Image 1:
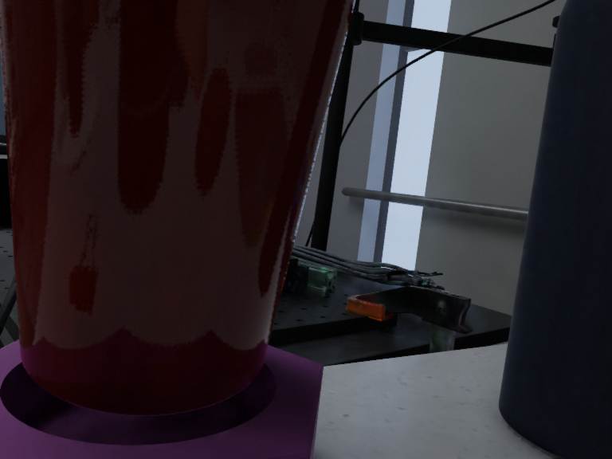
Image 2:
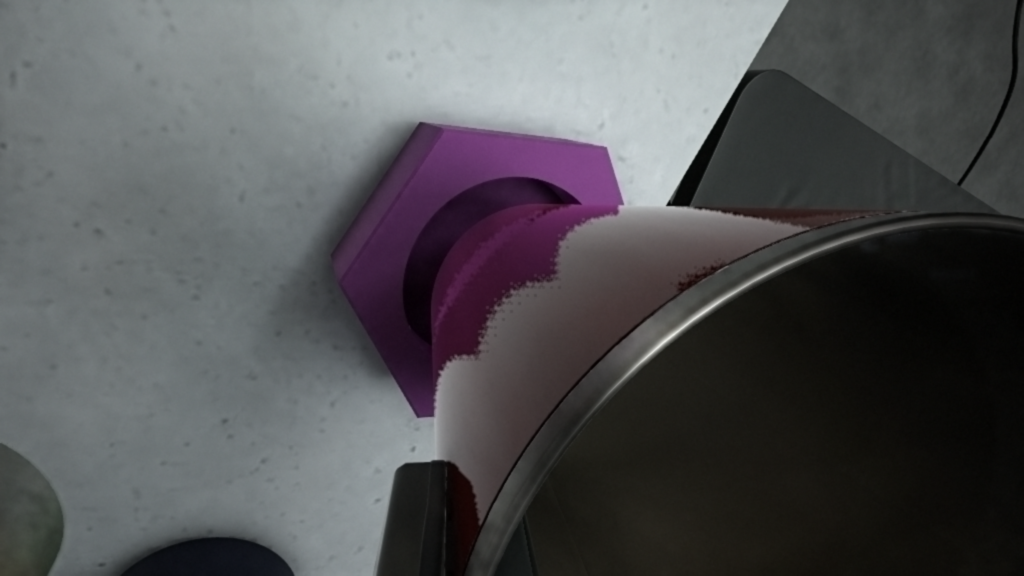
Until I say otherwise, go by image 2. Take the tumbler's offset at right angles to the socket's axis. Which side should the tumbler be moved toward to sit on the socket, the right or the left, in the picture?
left

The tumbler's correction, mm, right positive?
-6 mm

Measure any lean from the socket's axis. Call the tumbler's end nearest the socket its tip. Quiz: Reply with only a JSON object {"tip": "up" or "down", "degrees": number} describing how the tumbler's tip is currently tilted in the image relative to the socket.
{"tip": "down", "degrees": 7}

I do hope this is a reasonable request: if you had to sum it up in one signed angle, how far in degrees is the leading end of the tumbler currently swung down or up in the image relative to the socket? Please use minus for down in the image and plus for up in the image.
-7°

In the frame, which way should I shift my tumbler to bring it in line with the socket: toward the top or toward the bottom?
top

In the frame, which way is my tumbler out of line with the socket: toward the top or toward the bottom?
bottom

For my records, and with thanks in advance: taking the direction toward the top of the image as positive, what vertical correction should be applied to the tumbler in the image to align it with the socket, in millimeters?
+6 mm

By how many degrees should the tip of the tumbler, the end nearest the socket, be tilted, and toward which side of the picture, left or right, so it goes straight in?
8° to the left

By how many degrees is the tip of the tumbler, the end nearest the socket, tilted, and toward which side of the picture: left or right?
8° to the right
